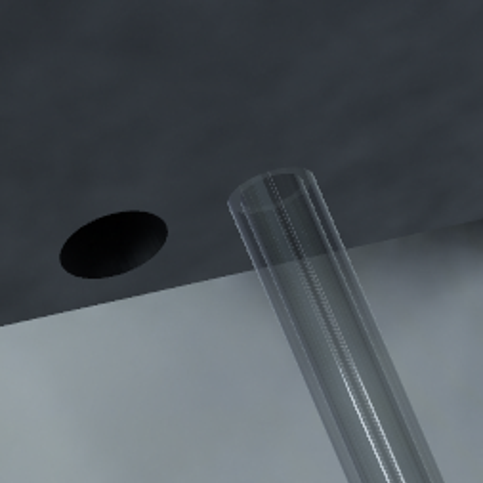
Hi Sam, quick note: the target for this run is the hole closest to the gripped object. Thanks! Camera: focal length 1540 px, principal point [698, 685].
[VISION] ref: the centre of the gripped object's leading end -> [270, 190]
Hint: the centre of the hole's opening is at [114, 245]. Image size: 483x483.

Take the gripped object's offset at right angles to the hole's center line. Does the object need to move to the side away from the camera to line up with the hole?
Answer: Yes
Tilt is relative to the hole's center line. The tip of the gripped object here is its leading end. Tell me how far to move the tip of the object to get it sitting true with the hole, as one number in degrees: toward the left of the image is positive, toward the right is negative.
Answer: 3°
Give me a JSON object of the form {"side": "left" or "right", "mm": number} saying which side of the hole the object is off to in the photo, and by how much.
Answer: {"side": "right", "mm": 12.1}
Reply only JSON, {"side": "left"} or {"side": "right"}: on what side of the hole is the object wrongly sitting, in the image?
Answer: {"side": "right"}
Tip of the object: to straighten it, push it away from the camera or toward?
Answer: Away
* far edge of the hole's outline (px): [130, 270]
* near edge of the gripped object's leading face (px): [264, 172]
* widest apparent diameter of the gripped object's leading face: 90 px
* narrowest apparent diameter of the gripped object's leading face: 37 px
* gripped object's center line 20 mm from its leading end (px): [377, 438]
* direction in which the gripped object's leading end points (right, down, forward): [-0.40, -0.92, 0.02]
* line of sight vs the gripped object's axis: 67°
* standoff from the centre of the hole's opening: 2.7 mm
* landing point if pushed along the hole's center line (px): [255, 159]
